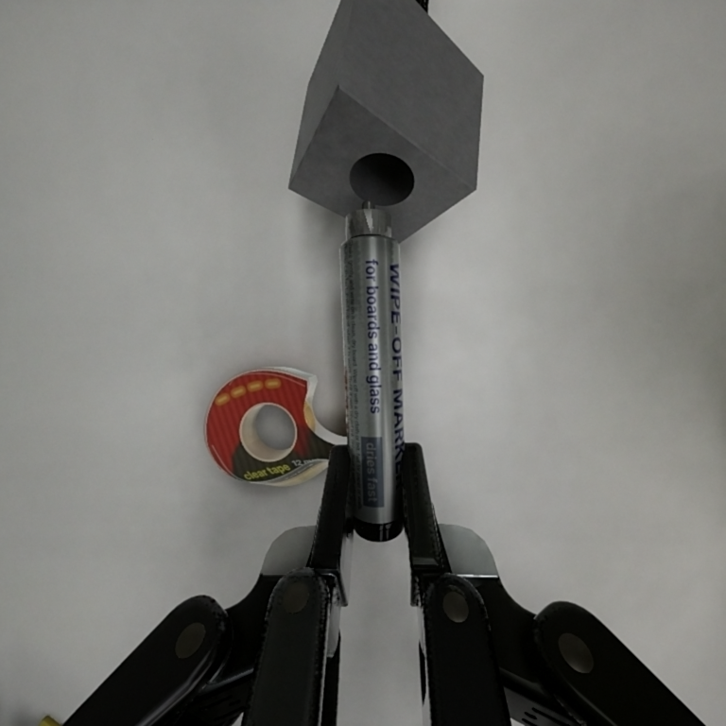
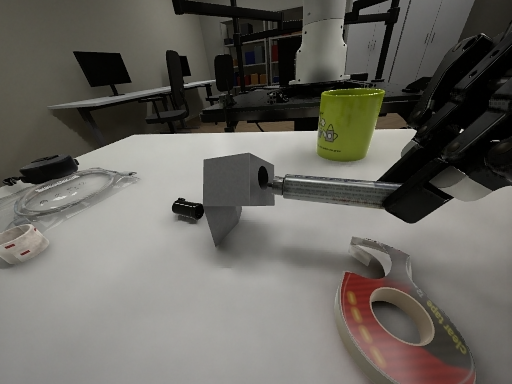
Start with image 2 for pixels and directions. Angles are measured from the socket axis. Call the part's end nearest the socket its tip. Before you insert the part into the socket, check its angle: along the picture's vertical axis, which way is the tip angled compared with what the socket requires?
Up
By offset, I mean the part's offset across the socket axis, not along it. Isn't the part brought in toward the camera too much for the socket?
Yes
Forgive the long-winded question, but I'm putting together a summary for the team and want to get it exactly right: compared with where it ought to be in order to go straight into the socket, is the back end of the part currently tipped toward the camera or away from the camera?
Away
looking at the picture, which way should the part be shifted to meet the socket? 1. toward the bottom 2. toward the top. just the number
2
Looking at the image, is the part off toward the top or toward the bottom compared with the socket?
It's off toward the bottom of the image.
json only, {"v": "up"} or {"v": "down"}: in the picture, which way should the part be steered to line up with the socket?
{"v": "up"}
